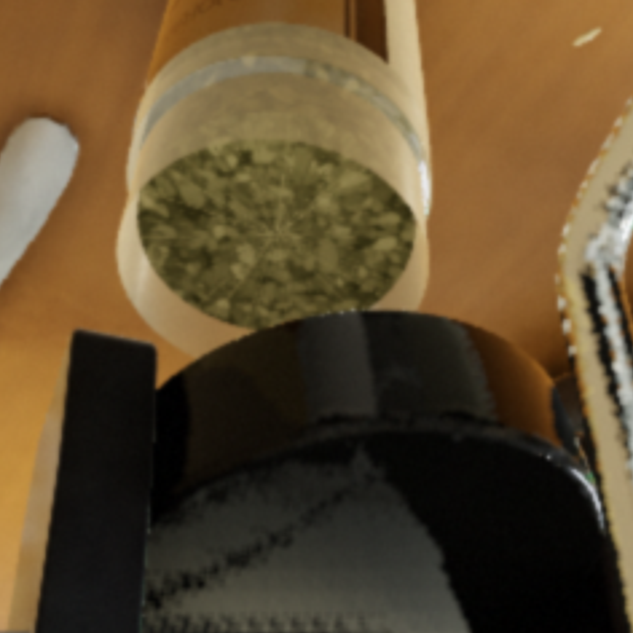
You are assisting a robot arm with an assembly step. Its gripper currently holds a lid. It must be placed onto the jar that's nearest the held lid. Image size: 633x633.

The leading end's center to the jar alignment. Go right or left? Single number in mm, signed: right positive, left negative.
-8.7
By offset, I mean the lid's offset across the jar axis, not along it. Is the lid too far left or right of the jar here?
right
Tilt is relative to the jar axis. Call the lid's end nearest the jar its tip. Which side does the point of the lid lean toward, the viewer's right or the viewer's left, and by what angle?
The viewer's left, 8°
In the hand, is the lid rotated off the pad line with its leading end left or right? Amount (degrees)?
left, 1°
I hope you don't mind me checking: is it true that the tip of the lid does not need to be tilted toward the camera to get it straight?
No
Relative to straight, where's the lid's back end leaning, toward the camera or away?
It's leaning toward the camera.
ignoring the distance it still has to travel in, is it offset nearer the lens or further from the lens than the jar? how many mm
nearer the lens, 3.3 mm
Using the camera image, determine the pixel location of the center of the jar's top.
(276, 234)
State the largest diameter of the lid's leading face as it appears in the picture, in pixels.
459 px
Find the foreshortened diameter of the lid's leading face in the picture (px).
285 px
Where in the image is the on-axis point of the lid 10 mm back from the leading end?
(358, 564)
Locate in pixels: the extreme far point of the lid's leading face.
(331, 598)
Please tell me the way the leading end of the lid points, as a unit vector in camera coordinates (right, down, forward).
[-0.14, -0.71, 0.69]
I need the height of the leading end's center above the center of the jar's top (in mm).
41.8 mm
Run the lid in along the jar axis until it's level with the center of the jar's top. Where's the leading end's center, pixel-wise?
(343, 217)
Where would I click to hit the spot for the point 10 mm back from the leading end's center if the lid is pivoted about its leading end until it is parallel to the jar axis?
(342, 567)
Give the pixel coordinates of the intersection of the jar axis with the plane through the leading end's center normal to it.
(255, 494)
